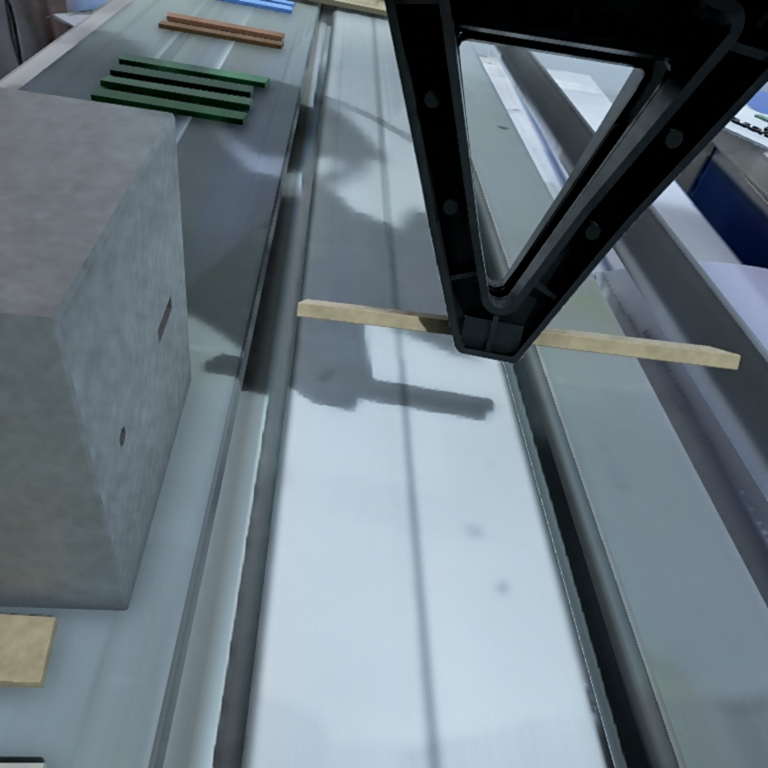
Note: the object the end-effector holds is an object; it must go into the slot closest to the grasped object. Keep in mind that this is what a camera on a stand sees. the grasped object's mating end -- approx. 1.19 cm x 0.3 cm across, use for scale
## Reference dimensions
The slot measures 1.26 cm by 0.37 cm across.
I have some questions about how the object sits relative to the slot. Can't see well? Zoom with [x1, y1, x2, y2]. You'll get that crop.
[120, 60, 570, 510]
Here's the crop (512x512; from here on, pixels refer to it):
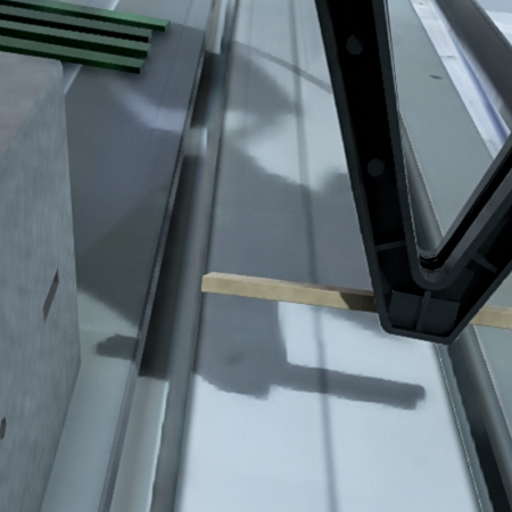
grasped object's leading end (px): [204, 281]
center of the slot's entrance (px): [51, 294]
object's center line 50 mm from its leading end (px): [463, 311]
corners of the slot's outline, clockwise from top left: [57, 268], [58, 283], [44, 322], [43, 307]
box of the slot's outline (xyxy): [43, 268, 58, 322]
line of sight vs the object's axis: 77.1°
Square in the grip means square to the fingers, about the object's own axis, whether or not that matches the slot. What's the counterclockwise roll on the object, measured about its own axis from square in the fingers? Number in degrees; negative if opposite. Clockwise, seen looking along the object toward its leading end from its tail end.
-14.5
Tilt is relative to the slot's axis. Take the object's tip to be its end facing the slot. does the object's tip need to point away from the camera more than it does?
no
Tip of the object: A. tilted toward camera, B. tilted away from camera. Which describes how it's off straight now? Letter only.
B
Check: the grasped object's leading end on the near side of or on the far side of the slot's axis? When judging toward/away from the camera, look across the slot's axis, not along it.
near side
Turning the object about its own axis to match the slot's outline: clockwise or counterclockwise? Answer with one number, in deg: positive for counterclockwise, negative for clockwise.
30.7
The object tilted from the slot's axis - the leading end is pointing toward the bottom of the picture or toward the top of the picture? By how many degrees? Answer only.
up, 0.9°
